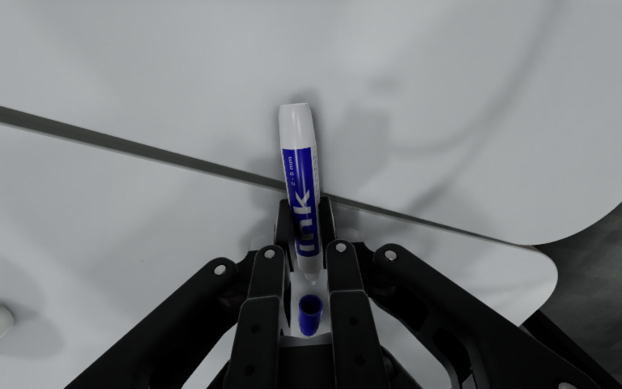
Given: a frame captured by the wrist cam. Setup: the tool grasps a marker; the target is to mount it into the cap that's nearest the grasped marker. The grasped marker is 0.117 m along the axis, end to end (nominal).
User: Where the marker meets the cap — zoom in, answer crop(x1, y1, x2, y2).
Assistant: crop(260, 220, 370, 330)
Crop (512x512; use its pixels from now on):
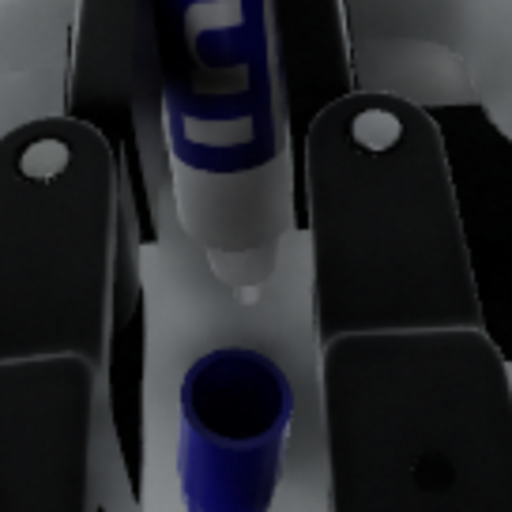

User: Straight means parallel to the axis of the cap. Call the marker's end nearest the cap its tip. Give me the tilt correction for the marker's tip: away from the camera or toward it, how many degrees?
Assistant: Toward the camera, 3°

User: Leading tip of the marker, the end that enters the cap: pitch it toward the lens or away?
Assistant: Toward the lens
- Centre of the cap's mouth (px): (236, 396)
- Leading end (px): (248, 292)
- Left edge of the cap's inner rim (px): (191, 389)
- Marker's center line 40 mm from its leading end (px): (226, 84)
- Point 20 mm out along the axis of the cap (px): (246, 308)
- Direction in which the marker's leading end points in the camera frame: [0.08, 0.89, 0.45]
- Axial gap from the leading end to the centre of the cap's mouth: 24 mm
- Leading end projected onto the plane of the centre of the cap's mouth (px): (236, 397)
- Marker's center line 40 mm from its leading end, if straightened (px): (272, 78)
